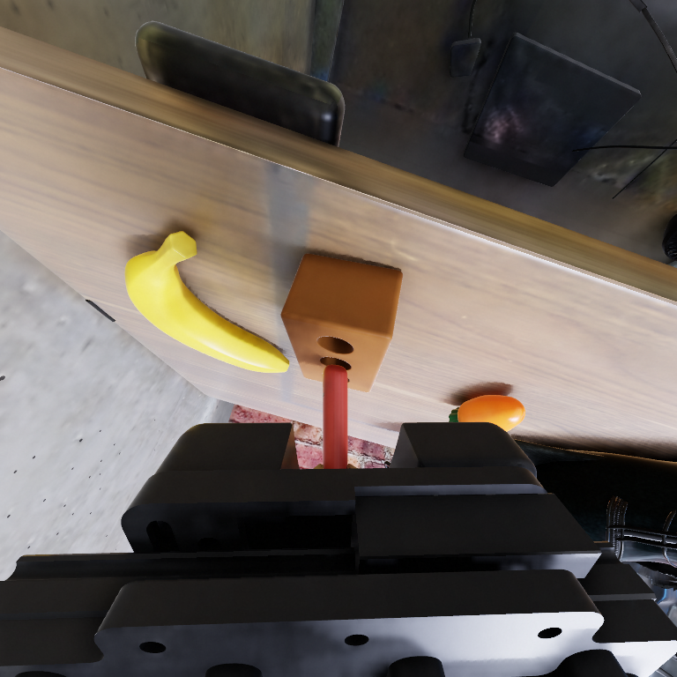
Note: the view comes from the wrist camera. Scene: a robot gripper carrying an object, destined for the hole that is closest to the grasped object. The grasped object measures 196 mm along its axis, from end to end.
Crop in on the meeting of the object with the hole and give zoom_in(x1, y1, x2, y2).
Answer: zoom_in(230, 320, 390, 480)
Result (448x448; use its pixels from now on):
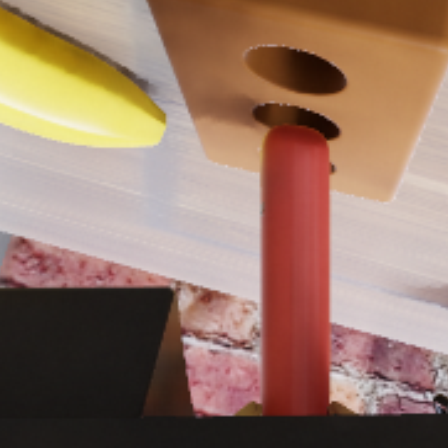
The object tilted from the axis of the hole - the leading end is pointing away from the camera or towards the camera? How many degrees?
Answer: towards, 5°
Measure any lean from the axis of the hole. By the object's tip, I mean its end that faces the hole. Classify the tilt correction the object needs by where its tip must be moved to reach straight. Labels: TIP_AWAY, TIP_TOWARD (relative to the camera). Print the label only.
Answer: TIP_AWAY
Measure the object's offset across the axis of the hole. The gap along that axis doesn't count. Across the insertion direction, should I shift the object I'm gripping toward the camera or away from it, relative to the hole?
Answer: I should shift it away from the camera.
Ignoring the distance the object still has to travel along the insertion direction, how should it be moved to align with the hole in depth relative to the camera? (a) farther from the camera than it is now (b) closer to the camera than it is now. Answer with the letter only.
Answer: a
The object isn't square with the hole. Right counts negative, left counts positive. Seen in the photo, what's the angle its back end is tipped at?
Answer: -10°
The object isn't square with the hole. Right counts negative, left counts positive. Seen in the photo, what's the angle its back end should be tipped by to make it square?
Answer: 10°
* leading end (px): (294, 126)
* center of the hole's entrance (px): (295, 122)
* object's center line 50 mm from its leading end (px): (276, 373)
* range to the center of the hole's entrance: 17.1 cm
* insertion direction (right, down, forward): [0.23, -0.87, 0.43]
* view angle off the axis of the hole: 70°
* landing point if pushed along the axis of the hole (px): (296, 119)
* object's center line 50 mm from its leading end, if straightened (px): (231, 365)
